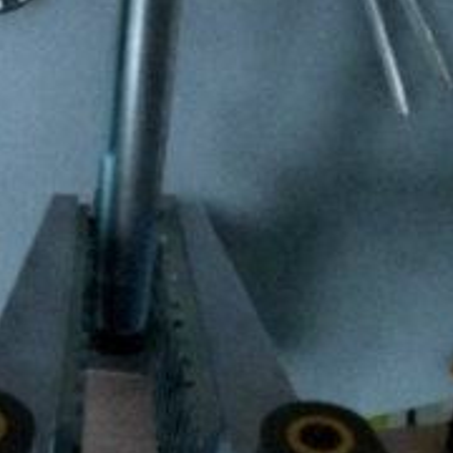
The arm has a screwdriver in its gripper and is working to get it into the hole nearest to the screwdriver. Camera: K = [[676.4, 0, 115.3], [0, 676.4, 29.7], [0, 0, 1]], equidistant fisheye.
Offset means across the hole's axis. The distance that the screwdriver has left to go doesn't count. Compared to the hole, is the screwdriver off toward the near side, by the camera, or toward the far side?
Toward the near side, 1.7 mm.
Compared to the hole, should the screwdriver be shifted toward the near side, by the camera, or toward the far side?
Toward the far side, 1.7 mm.
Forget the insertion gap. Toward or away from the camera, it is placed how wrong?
Too much toward the camera
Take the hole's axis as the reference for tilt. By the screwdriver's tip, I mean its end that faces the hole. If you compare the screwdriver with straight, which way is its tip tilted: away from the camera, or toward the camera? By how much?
Away from the camera, 2 degrees
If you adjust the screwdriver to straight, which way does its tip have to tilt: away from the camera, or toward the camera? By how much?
Toward the camera, 2 degrees
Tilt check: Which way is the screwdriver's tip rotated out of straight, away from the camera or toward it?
The tip is rotated 2° away from the camera.
